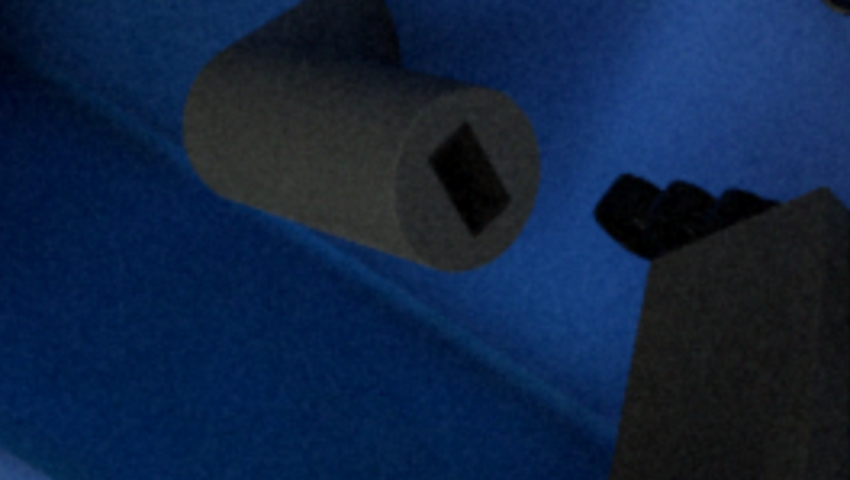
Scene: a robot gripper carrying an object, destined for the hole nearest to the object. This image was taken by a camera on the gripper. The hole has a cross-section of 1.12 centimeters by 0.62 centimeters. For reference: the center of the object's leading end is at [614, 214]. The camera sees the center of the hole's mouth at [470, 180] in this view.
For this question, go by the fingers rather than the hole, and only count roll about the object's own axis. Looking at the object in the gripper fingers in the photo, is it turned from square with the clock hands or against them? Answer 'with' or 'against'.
with
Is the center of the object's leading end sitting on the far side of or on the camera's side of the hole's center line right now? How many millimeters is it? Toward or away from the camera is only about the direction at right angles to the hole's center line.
4.4 mm to the far side
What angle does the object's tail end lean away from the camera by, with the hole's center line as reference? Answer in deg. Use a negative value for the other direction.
-9
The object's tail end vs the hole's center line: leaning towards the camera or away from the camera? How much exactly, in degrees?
9° towards
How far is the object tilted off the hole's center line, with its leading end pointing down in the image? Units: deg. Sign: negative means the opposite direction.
4
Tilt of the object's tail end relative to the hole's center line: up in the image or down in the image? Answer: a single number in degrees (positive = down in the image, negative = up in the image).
-4
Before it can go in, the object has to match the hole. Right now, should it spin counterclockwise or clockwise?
clockwise
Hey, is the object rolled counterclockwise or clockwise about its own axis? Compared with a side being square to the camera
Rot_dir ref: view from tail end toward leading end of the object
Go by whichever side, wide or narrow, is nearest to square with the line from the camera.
Clockwise
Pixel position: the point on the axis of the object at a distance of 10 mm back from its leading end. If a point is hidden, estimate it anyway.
[669, 223]
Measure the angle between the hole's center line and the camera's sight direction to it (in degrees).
41
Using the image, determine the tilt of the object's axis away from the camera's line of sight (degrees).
37
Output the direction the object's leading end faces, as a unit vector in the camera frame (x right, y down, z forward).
[-0.65, -0.13, 0.75]
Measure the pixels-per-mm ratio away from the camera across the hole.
6.4
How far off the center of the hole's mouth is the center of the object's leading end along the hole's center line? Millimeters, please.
20.2 mm
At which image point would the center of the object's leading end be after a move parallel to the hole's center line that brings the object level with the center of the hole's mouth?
[498, 182]
